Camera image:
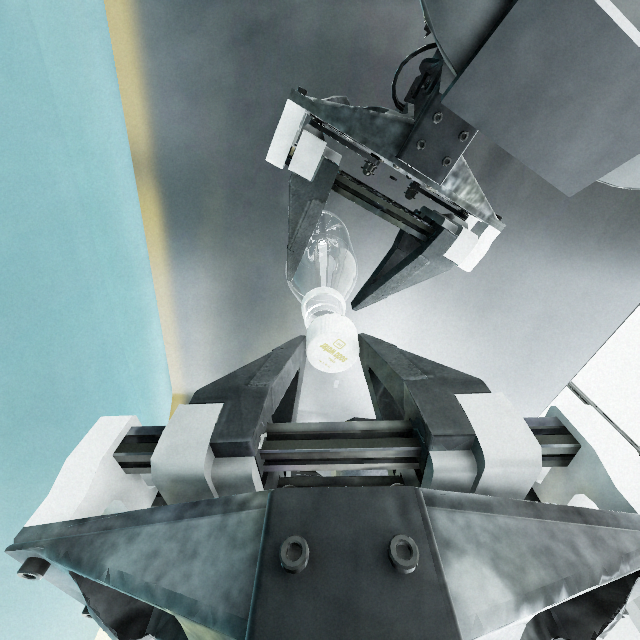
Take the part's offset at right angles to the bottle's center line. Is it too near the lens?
Yes

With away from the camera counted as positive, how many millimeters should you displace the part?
2 mm

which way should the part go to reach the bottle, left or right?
left

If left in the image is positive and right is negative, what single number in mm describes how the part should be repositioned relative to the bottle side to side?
+4 mm

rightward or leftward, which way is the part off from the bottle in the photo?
rightward
